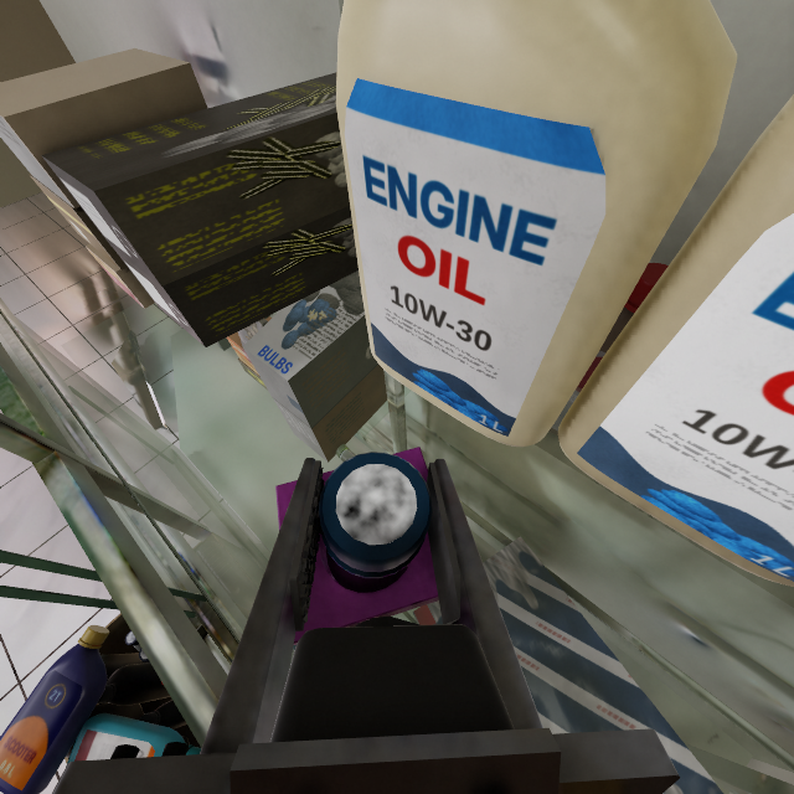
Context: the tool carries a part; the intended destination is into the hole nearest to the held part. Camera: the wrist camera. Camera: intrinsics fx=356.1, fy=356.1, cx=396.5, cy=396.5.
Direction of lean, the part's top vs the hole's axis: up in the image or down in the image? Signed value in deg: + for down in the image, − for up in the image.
1
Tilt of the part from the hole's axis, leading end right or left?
Left
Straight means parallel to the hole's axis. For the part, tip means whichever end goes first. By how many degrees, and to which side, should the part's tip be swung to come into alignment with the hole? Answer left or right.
8 degrees, right
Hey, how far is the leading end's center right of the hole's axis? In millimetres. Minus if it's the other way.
5
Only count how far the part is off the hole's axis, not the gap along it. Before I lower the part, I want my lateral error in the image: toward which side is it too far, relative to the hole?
The right.
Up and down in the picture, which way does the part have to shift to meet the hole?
Down
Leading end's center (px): [374, 520]
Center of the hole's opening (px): [367, 537]
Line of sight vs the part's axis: 14 deg
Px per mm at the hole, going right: 2.2
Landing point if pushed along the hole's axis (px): [379, 534]
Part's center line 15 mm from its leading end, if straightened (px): [370, 508]
